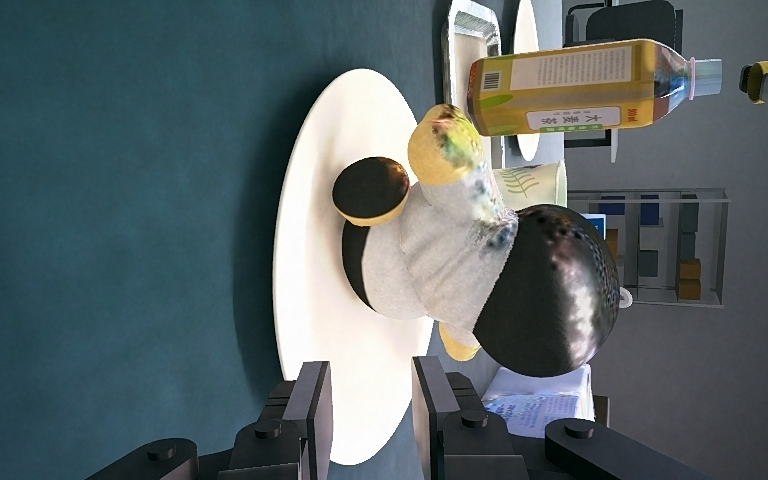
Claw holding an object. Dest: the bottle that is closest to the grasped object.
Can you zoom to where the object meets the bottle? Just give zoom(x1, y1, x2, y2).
zoom(668, 30, 768, 130)
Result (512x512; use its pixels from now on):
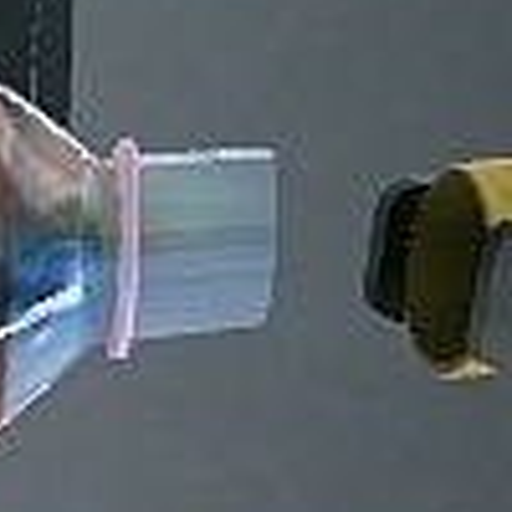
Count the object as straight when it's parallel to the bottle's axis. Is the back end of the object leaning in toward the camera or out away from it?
away
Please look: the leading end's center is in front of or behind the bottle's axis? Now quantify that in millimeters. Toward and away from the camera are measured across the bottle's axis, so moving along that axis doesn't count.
Can't tell exactly from this view: somewhere between 7.0 mm in front and 20.0 mm behind. I'd look again from closer, or from another side.
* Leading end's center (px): [447, 271]
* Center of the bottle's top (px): [265, 236]
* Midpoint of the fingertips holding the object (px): [474, 271]
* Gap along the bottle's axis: 25.1 mm
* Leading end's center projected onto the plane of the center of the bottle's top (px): [262, 285]
